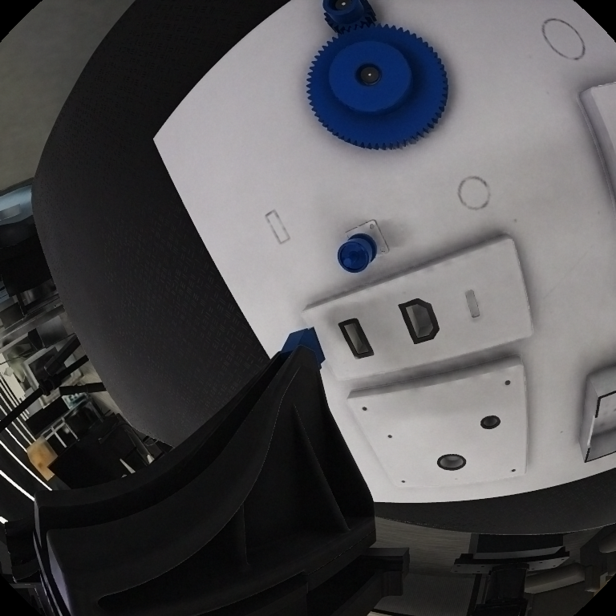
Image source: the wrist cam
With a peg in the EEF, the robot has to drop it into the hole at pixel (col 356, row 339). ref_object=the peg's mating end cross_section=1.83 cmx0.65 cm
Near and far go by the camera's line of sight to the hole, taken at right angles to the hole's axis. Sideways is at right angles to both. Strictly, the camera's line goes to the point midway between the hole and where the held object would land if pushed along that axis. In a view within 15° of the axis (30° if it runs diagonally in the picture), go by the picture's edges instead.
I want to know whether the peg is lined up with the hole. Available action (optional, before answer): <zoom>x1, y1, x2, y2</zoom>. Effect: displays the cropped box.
<zoom>240, 260, 380, 400</zoom>
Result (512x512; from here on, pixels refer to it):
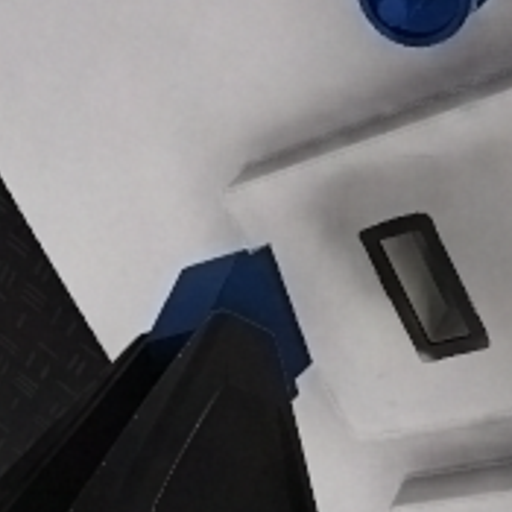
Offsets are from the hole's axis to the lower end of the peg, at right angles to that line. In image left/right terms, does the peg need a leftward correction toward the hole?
No
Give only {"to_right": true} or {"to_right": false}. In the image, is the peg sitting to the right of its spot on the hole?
{"to_right": false}
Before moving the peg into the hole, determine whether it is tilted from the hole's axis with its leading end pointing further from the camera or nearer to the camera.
further
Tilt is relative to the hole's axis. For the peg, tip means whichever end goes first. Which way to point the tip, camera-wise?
Toward the camera.
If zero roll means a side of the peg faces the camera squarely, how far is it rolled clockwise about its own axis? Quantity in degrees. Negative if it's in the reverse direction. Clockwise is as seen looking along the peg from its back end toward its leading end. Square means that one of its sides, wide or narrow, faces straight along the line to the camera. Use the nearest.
19
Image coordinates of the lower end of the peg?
(272, 309)
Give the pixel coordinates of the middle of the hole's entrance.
(424, 289)
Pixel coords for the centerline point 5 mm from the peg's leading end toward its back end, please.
(257, 319)
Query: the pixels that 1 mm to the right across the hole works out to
6.7
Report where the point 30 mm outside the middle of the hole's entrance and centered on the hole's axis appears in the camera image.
(356, 412)
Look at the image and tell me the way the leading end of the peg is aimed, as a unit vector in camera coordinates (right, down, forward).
[0.42, -0.18, 0.89]
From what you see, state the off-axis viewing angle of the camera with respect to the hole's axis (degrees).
36
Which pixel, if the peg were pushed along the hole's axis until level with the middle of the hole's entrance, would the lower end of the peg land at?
(310, 258)
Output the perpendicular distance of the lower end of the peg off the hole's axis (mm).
18.4
